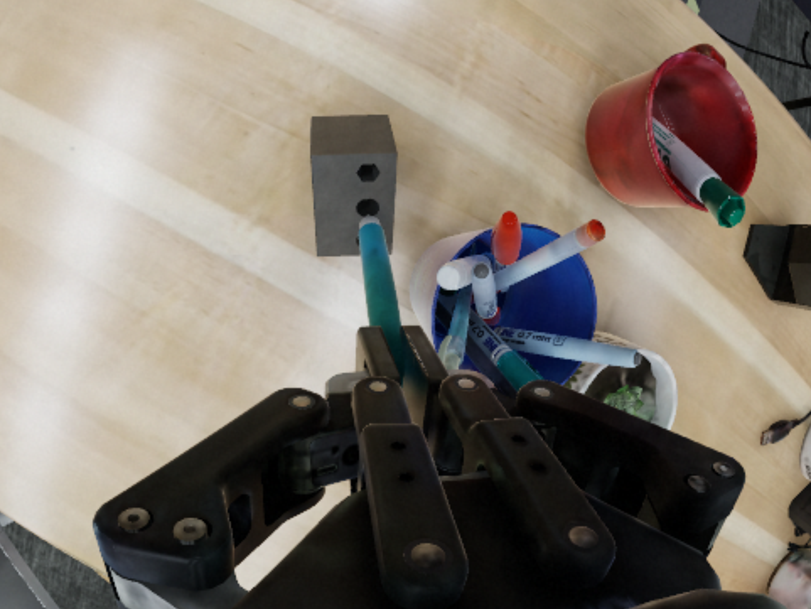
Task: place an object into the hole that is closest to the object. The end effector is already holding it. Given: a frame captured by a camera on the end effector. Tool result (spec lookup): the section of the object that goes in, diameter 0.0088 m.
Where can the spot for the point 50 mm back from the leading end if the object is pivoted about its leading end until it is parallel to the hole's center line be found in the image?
[376, 299]

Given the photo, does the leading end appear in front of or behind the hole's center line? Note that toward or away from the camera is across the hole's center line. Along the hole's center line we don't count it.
In front

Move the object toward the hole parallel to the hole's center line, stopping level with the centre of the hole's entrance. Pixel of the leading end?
[366, 202]

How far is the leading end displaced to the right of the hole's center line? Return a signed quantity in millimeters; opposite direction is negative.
-0.2

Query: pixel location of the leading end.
[368, 215]

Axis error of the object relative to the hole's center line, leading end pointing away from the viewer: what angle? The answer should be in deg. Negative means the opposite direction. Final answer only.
7

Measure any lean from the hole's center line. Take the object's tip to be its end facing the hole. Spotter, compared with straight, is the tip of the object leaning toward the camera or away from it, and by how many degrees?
Away from the camera, 7°

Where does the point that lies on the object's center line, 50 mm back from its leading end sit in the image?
[379, 286]

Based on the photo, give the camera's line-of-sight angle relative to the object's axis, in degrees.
31°

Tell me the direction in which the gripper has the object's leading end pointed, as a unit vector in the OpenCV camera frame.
[0.05, -0.63, 0.78]

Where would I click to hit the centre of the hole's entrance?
[367, 208]

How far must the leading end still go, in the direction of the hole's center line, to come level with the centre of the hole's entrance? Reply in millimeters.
9.7 mm

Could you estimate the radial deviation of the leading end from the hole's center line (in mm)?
3.2 mm
